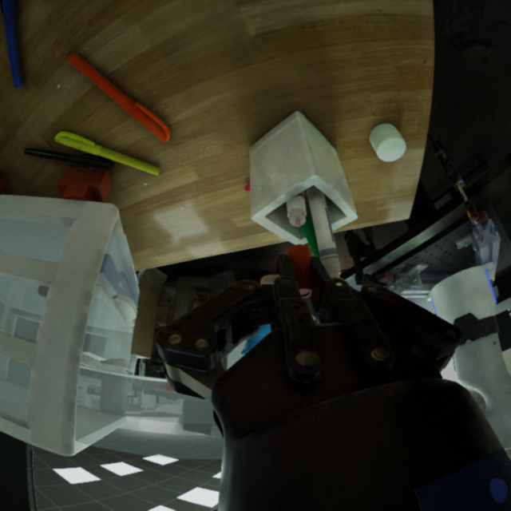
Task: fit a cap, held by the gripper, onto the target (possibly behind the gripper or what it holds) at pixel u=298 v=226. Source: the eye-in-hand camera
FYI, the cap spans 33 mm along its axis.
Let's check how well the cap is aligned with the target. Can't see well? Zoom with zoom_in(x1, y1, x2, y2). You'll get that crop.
zoom_in(260, 210, 360, 310)
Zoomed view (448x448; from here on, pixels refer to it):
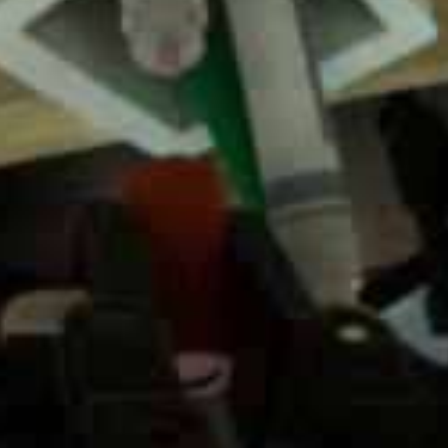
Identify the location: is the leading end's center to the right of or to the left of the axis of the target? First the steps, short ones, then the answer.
Leading end at [170, 186], target at [170, 72]
Gap along the axis ≈ 18.7 mm
Pushed straight on, it lands at [158, 86]
Its miss has a component of 13.7 px to the left
Scale that way ≈ 6.19 px/mm
Offset = 13.7 / 6.19 = 2.2 mm
Answer: Left
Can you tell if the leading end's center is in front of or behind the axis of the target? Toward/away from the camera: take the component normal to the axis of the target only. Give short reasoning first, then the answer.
Leading end at [170, 186], target at [170, 72]
Gap along the axis ≈ 18.7 mm
Pushed straight on, it lands at [158, 86]
Its miss has a component of 12.9 px away from the viewer
Scale that way ≈ 3.61 px/mm
Offset = 12.9 / 3.61 = 3.6 mm
Answer: Behind
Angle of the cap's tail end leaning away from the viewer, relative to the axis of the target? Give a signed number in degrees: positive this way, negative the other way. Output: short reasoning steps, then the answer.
If it were straight, the cap would be seen about 60° from end-on
It's seen about 53° from end-on
Its tail end leans 60 - 53 = 7° toward the viewer, so its leading end points away from the viewer
Answer: -7
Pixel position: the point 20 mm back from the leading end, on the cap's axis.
[181, 296]
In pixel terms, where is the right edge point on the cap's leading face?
[221, 180]
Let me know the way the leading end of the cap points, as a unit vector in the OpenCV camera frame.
[0.02, -0.80, 0.60]
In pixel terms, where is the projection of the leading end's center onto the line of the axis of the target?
[183, 172]
